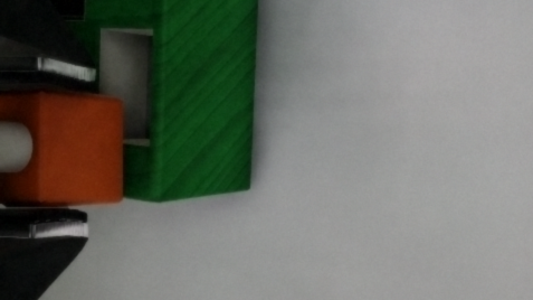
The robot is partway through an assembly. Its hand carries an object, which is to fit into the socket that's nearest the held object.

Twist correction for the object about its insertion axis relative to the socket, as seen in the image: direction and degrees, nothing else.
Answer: clockwise 7°

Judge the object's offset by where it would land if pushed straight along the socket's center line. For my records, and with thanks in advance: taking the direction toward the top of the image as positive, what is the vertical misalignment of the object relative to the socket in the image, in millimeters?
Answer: -14.7 mm

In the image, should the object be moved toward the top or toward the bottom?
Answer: Top

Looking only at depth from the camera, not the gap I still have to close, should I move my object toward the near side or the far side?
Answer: Toward the near side.

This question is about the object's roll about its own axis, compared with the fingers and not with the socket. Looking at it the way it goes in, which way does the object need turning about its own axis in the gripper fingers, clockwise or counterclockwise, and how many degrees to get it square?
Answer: 3° clockwise

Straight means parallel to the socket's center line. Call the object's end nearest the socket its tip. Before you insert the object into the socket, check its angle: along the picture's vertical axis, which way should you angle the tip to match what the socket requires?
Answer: Up

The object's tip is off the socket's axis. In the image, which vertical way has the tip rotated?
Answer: Down

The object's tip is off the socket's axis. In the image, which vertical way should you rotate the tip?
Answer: Up
